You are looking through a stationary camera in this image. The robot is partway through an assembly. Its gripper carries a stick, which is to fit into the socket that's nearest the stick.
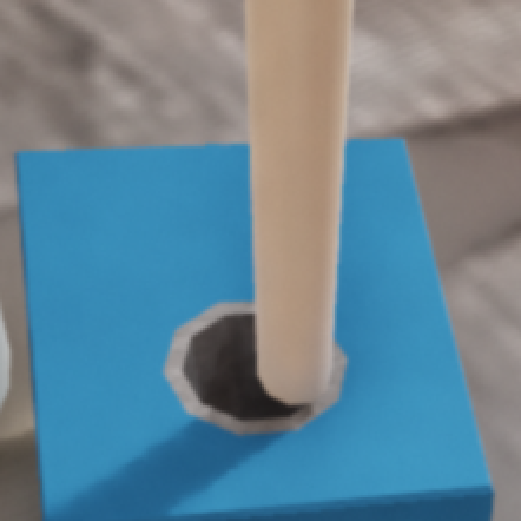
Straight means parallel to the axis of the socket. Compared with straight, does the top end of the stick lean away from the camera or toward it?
toward

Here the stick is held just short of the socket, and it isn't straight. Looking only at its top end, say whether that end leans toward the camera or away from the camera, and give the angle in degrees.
Toward the camera, 13°

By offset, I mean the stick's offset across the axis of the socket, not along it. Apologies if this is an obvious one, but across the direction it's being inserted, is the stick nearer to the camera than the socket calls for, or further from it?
nearer

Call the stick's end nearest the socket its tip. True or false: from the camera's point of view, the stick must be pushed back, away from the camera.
True

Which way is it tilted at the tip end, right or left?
left

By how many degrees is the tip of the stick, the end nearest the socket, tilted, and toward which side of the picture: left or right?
2° to the left

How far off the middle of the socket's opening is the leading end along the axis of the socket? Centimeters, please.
0.2 cm

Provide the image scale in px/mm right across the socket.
14.8

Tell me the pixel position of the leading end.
(294, 376)
